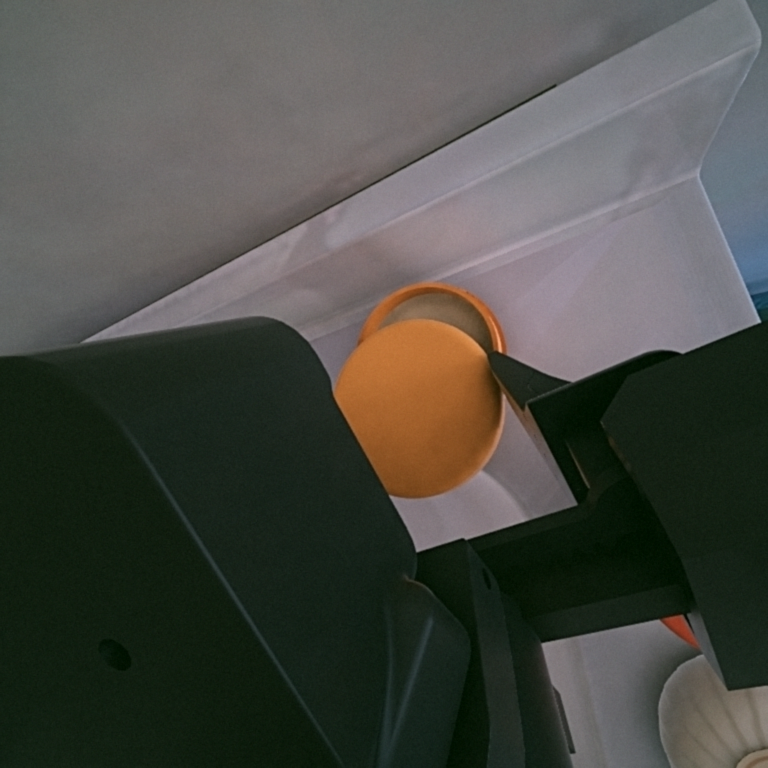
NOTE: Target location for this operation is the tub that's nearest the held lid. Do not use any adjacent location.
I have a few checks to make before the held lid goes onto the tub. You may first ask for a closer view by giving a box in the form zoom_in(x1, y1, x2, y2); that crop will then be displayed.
zoom_in(210, 170, 650, 610)
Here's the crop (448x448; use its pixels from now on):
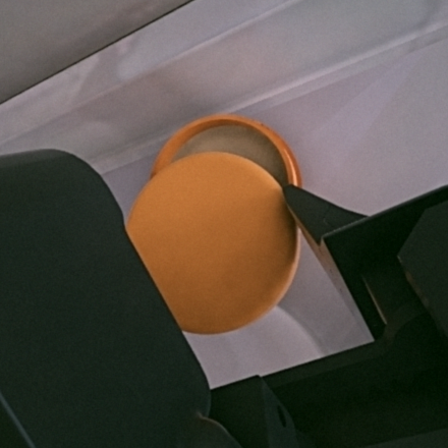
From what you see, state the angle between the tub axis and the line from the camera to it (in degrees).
20 deg
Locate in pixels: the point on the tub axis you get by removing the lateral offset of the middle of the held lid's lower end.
[210, 187]
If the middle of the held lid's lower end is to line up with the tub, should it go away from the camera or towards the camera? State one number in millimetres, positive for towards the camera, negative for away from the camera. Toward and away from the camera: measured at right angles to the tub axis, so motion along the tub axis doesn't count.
-5.8
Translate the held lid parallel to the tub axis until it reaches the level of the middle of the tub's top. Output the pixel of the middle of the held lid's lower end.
[215, 243]
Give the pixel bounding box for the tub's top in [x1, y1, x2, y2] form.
[148, 114, 294, 266]
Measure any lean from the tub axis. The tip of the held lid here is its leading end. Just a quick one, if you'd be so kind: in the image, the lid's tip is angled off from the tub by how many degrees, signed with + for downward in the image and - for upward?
+6°
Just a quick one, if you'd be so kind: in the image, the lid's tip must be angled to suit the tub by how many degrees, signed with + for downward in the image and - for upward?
-6°
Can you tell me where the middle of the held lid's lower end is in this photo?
[210, 242]
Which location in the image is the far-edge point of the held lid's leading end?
[139, 224]
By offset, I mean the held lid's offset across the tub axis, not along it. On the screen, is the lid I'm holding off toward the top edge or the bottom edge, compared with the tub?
bottom
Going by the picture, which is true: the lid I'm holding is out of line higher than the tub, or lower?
lower
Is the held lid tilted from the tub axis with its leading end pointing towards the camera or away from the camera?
towards
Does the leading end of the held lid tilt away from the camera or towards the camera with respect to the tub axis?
towards
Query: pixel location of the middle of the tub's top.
[215, 189]
